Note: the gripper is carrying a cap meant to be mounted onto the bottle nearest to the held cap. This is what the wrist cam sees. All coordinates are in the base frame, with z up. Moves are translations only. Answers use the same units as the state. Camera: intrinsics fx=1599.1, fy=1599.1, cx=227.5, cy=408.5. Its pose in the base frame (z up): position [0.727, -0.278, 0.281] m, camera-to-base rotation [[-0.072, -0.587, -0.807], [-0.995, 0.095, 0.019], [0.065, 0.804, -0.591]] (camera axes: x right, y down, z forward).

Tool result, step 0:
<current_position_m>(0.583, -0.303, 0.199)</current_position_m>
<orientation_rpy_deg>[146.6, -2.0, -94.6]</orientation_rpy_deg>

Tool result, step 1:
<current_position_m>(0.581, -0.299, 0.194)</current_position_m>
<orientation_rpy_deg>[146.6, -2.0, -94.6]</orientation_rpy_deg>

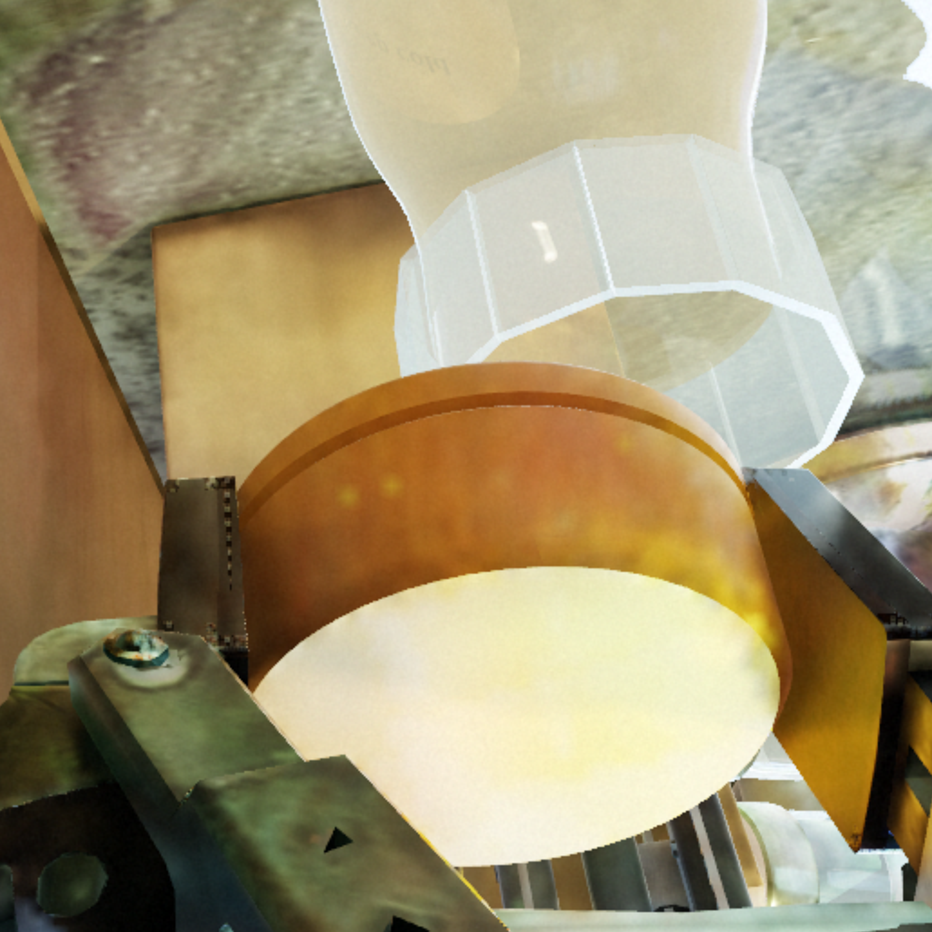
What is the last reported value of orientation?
[146.6, -2.0, -94.6]

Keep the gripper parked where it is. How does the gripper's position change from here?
(0.000, 0.000, 0.000)

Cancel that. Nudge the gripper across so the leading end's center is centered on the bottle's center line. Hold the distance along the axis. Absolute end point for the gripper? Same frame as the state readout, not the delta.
(0.581, -0.318, 0.194)
